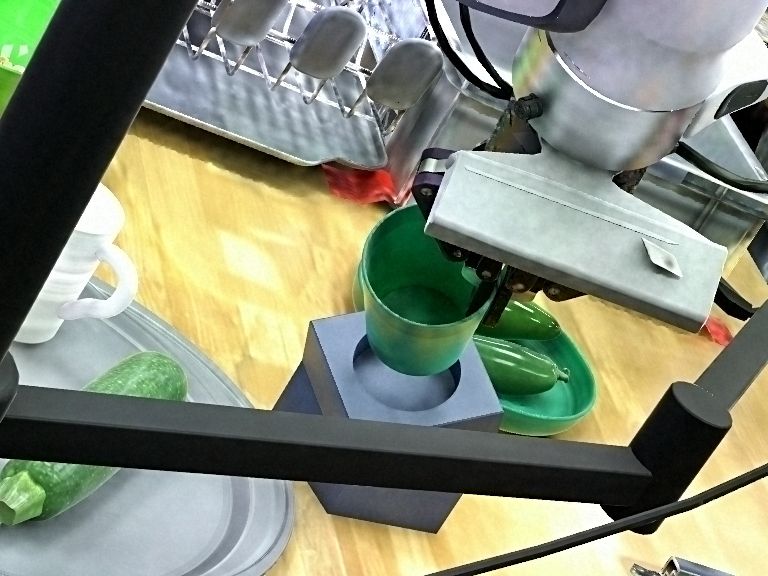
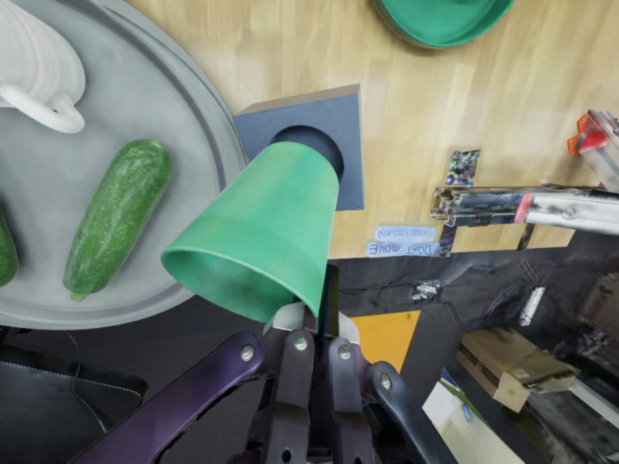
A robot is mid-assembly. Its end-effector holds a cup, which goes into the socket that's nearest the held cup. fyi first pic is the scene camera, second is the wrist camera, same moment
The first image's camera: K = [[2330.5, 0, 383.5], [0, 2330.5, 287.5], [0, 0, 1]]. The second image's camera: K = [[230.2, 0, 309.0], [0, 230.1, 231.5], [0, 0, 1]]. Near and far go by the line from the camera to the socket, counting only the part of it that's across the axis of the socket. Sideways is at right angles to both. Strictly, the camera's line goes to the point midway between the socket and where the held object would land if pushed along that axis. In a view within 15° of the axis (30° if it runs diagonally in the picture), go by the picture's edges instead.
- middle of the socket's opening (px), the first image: (407, 366)
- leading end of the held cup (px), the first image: (417, 330)
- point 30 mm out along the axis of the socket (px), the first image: (415, 335)
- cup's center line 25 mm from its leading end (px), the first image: (421, 311)
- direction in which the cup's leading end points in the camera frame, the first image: [-0.08, 0.43, 0.90]
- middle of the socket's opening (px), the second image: (303, 167)
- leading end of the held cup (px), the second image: (297, 179)
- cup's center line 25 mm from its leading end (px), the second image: (284, 206)
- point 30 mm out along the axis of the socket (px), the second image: (293, 186)
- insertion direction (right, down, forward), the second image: [0.20, -0.65, 0.74]
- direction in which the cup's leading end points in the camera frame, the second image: [0.28, -0.76, 0.58]
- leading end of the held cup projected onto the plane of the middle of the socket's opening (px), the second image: (306, 162)
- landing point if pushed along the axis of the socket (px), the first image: (409, 359)
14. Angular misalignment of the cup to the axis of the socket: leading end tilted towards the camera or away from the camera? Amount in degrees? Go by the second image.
towards, 12°
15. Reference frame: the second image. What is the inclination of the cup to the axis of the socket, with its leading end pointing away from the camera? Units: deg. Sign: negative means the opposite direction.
-12
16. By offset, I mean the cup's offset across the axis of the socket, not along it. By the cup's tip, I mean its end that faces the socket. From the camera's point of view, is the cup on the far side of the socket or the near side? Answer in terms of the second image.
The near side
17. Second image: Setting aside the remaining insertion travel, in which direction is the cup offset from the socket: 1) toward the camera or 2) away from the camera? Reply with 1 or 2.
1
